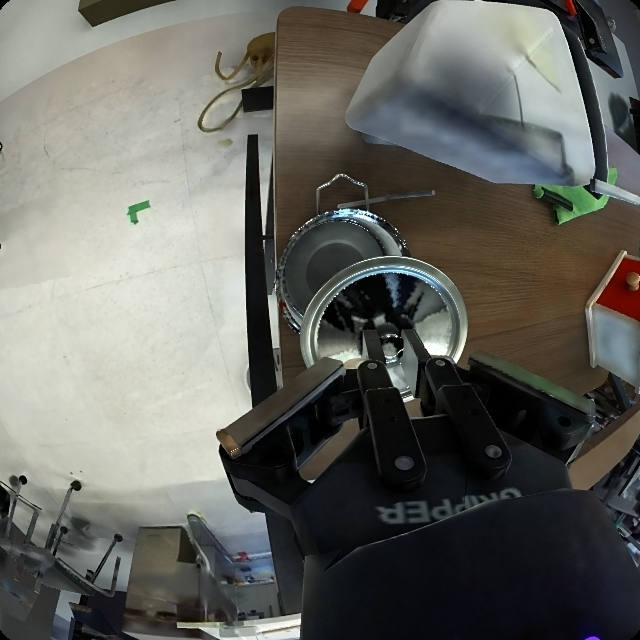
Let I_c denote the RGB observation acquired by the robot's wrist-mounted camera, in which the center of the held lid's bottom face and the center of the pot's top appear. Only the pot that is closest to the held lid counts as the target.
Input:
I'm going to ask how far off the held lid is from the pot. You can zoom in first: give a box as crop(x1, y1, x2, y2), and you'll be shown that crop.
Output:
crop(210, 80, 560, 430)
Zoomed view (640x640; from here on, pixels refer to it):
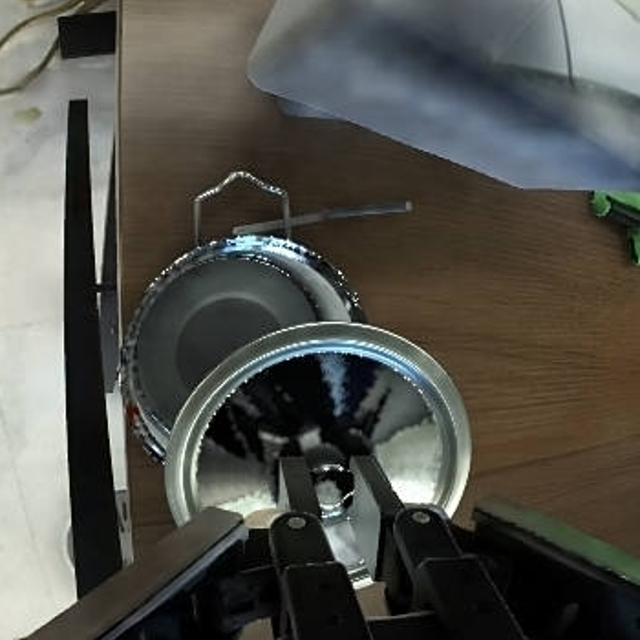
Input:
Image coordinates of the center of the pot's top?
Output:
[254, 370]
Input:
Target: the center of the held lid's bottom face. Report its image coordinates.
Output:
[322, 473]
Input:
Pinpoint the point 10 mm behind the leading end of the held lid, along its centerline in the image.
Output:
[328, 489]
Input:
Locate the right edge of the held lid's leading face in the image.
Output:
[444, 475]
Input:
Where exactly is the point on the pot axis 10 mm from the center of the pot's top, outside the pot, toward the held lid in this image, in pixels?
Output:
[262, 377]
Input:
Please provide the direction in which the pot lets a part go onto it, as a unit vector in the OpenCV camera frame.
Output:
[-0.21, -0.33, 0.92]
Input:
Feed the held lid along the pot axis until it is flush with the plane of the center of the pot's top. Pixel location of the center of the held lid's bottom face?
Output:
[275, 427]
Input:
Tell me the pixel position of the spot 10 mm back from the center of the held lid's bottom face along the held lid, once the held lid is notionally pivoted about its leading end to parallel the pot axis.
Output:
[335, 486]
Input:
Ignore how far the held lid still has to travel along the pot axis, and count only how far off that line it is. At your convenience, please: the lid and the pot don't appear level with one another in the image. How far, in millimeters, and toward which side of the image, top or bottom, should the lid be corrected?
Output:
Toward the top, 22.9 mm
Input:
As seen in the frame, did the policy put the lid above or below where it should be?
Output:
Below
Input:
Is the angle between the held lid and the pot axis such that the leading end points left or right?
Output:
Right
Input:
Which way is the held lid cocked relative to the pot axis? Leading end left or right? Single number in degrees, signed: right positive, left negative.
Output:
13
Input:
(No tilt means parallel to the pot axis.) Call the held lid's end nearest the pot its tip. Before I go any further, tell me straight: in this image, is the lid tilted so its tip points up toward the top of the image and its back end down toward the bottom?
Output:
Yes
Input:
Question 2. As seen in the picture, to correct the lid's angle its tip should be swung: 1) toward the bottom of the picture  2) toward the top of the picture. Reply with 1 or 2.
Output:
1
